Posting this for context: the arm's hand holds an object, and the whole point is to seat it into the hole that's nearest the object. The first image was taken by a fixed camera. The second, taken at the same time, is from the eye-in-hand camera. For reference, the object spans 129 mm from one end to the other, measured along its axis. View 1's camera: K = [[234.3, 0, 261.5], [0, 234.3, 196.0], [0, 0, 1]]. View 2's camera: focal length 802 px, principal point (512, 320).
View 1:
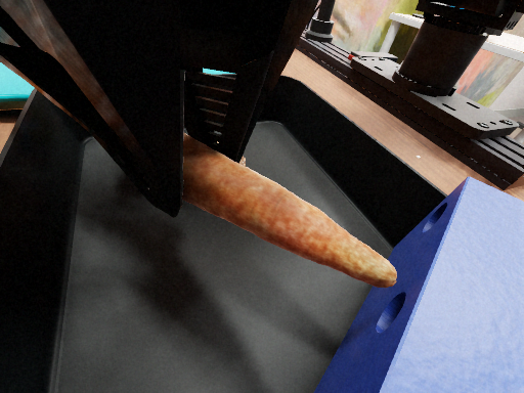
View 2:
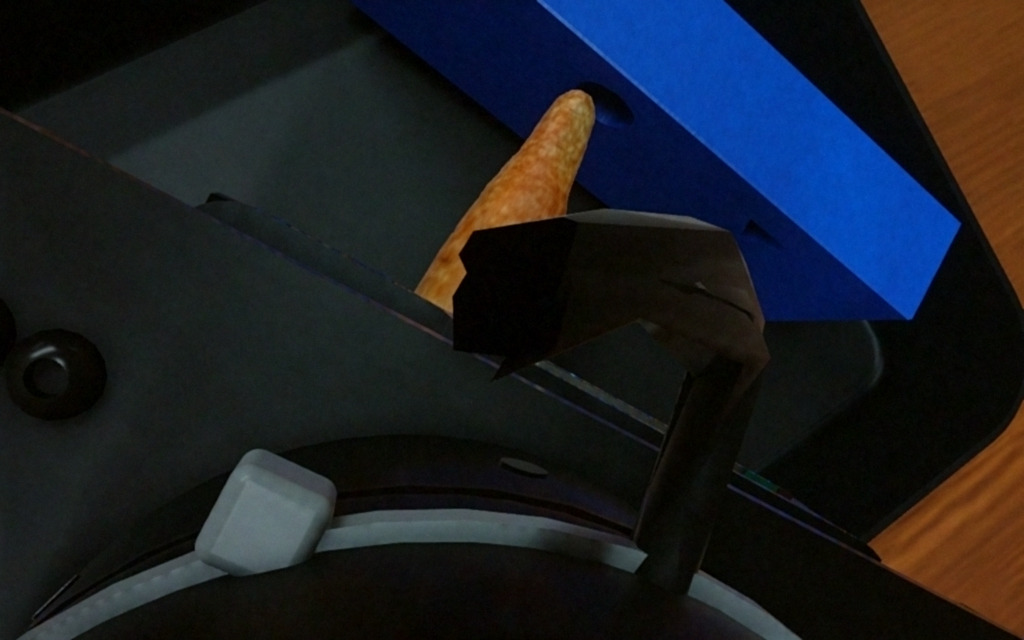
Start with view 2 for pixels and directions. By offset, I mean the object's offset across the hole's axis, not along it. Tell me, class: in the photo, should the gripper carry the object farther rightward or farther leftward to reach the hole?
It should carry it farther rightward.
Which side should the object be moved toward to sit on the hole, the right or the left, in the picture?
right
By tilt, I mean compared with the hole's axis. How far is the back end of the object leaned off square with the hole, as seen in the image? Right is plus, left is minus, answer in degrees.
5°
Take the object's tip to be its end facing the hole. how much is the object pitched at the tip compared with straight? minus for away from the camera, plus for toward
+6°
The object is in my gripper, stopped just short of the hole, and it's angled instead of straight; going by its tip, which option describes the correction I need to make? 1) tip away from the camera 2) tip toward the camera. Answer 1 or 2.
1
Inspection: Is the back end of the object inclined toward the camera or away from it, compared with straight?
The back end is inclined 6° away from the camera.
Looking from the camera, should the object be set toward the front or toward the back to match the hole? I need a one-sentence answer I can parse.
It should be set toward the back.
